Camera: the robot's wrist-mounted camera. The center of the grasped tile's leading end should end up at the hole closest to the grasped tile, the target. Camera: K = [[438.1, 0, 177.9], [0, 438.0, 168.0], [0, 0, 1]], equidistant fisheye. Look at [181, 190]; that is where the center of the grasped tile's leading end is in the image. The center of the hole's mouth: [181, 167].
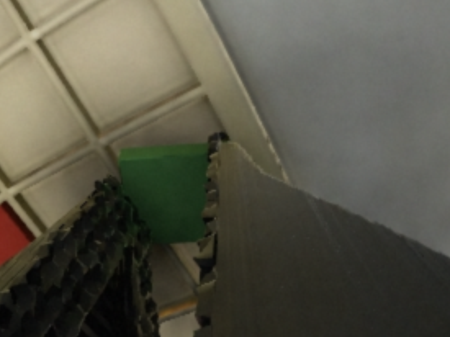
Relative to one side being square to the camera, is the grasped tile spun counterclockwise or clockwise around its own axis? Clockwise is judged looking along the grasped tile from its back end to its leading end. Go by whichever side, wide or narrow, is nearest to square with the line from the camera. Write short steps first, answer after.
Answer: Across its leading end, its midline runs from [127, 193] to [235, 187]
Square to the camera, that would run from [127, 191] to [235, 189]
So it's rolled about 4° counterclockwise
Answer: Counterclockwise

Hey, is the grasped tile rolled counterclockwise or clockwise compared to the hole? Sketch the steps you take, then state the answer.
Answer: Across its leading end, its midline runs from [127, 193] to [235, 187]
Matched to the hole, that would run from [135, 210] to [230, 169]
So it's rolled about 24° clockwise
Answer: Clockwise

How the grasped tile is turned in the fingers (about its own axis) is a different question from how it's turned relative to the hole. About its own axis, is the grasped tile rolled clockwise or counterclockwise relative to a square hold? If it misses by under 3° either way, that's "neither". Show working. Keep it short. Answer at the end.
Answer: Across its leading end, its midline runs from [127, 193] to [235, 187]
Square in the fingers, that would run from [132, 206] to [232, 173]
So it's rolled about 18° clockwise
Answer: Clockwise

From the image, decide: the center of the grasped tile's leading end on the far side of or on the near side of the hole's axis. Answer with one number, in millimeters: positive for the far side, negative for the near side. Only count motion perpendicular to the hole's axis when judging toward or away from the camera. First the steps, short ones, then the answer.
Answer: Leading end at [181, 190], hole at [181, 167]
Gap along the axis ≈ 3.6 mm
Pushed straight in, it lands at [181, 183]
Its miss has a component of 15.1 px to the far side
Scale that way ≈ 3.58 px/mm
Offset = 15.1 / 3.58 = 4.2 mm
Answer: 4.2

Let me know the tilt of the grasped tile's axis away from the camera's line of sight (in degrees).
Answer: 37°

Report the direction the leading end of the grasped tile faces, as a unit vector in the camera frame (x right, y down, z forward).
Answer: [0.00, -0.56, 0.83]
